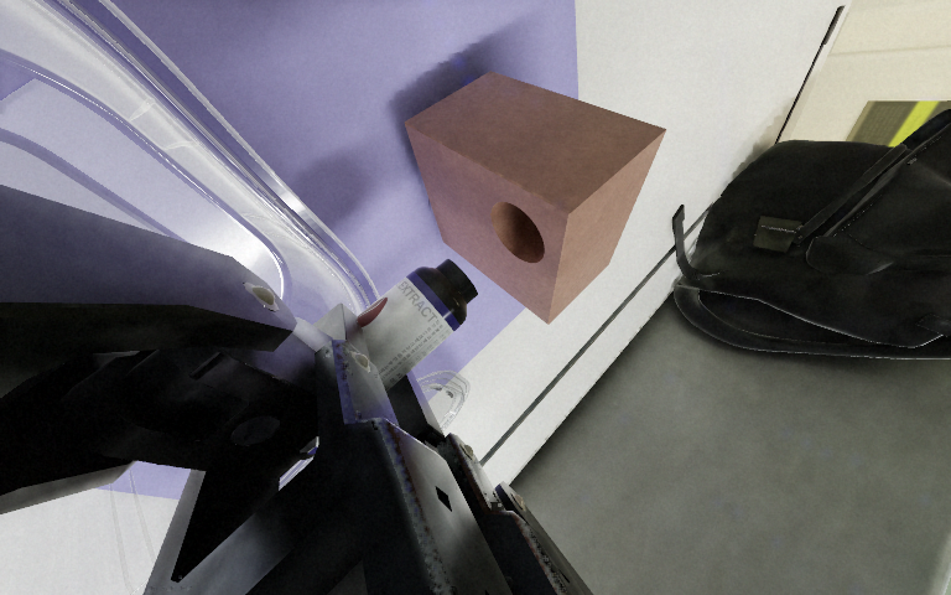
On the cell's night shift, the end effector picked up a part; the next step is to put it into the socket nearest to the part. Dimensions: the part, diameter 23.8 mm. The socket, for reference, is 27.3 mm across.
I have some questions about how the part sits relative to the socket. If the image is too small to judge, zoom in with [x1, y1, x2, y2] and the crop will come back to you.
[350, 140, 610, 400]
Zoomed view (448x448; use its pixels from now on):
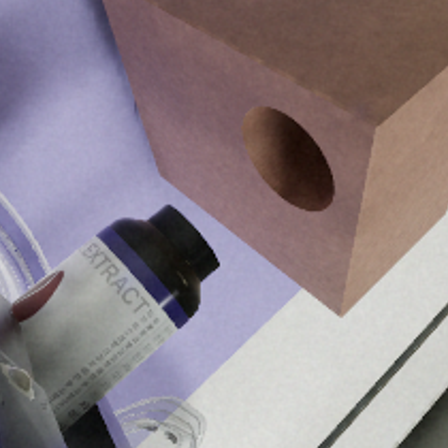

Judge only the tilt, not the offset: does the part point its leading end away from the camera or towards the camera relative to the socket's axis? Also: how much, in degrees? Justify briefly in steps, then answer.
If it were straight, the part would be seen about 73° from end-on
It's seen about 79° from end-on
Its rear end leans 79 - 73 = 6° away from the camera, so its leading end points towards the camera
Final answer: Towards, 6 deg

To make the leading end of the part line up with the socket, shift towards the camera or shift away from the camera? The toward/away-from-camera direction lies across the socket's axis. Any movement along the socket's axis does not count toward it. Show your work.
Leading end at (192, 236), socket at (285, 161)
Gap along the axis ≈ 29.1 mm
Pushed straight in, it lands at (293, 151)
Its miss has a component of 12.5 px towards the camera
Scale that way ≈ 2.42 px/mm
Offset = 12.5 / 2.42 = 5.2 mm
Final answer: Away
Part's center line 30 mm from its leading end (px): (71, 339)
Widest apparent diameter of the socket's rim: 124 px
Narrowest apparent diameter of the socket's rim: 64 px
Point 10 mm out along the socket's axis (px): (253, 188)
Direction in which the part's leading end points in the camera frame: [0.74, -0.65, 0.17]
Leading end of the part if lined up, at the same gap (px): (188, 243)
